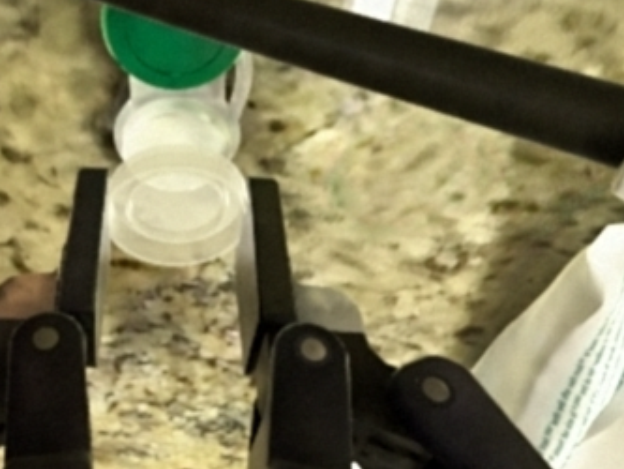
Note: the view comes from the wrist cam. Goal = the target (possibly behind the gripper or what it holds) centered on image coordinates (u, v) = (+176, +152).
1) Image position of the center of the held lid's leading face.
(176, 196)
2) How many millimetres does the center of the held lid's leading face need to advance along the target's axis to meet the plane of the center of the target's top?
19.3 mm
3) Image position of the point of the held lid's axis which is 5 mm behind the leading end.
(176, 213)
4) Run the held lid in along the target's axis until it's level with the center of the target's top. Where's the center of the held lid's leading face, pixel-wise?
(177, 147)
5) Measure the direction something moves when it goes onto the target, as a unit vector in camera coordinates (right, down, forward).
[0.04, -0.63, 0.77]
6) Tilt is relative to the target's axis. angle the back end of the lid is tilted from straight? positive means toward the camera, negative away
-6°
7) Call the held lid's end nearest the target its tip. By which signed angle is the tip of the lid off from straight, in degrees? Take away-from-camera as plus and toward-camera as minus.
-6°
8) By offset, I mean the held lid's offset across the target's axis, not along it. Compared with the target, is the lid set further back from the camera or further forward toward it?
Further forward
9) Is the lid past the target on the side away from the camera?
No
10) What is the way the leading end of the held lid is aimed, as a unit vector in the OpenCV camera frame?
[0.04, -0.72, 0.70]
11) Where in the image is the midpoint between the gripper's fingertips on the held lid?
(175, 200)
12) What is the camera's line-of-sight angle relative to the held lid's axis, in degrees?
46
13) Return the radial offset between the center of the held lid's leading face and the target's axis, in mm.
1.7
